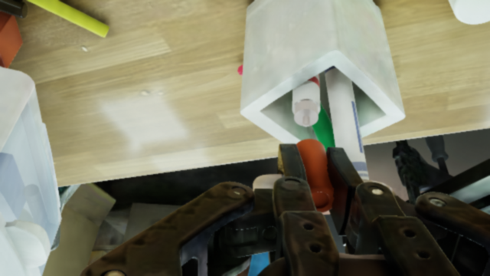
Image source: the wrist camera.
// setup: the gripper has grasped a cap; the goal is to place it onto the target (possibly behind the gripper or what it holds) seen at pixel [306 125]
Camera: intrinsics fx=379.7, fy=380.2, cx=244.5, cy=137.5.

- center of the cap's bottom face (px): (308, 152)
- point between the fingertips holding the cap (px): (310, 165)
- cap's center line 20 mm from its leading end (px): (314, 179)
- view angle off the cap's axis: 36 degrees
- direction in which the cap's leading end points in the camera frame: [0.02, -0.54, 0.84]
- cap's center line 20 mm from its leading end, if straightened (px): (310, 191)
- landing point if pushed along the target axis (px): (306, 126)

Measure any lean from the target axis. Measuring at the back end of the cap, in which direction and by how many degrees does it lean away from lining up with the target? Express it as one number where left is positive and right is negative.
-5°

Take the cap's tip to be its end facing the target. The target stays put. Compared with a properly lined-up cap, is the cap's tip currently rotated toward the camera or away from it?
The tip is rotated 21° away from the camera.

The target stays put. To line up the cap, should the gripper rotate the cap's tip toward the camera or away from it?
Rotate the tip 21° toward the camera.

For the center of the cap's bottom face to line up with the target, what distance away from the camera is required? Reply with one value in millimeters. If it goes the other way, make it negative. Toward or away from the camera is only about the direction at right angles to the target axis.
0

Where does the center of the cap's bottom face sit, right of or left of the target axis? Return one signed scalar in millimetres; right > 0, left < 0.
0
